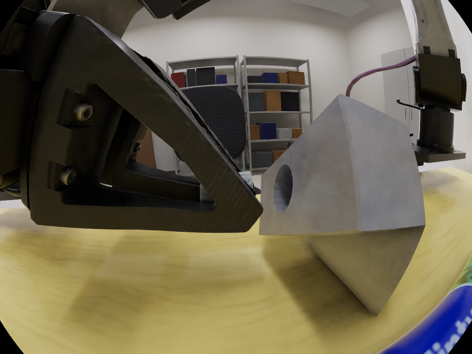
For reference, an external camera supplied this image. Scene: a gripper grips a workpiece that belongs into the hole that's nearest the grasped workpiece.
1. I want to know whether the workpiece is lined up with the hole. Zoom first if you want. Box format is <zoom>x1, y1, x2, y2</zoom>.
<zoom>180, 110, 330, 260</zoom>
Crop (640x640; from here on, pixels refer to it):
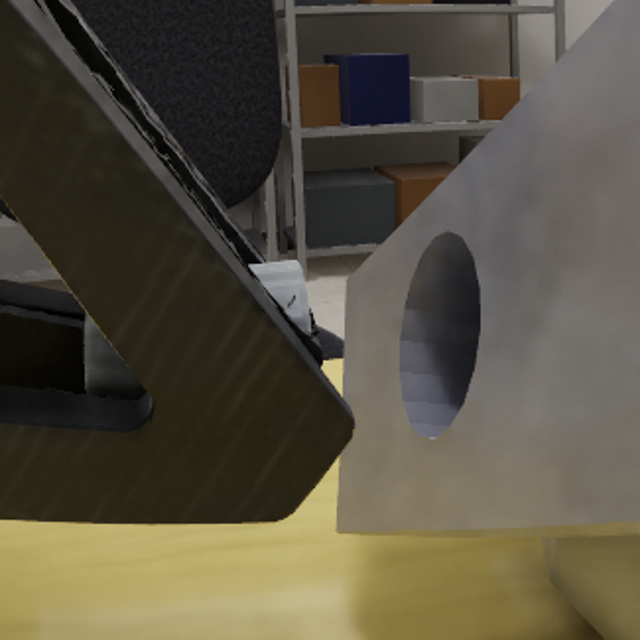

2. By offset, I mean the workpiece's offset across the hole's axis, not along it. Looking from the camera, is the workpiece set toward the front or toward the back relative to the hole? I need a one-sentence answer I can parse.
It is set toward the front.

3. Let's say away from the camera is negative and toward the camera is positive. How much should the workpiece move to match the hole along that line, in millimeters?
-2.4 mm

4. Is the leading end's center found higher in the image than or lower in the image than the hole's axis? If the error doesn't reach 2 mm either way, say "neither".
Lower

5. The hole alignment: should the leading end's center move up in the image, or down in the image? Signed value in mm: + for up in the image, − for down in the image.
3.2

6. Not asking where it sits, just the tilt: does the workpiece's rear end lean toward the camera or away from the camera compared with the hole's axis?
Away

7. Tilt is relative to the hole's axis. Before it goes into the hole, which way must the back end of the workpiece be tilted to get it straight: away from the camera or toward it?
The back end must be tilted 7° toward the camera.
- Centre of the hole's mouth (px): (435, 334)
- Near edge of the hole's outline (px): (479, 336)
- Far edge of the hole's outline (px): (400, 333)
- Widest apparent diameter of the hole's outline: 207 px
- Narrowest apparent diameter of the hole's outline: 78 px
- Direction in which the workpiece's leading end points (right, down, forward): [1.00, -0.04, 0.03]
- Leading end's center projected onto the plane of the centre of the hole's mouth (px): (441, 367)
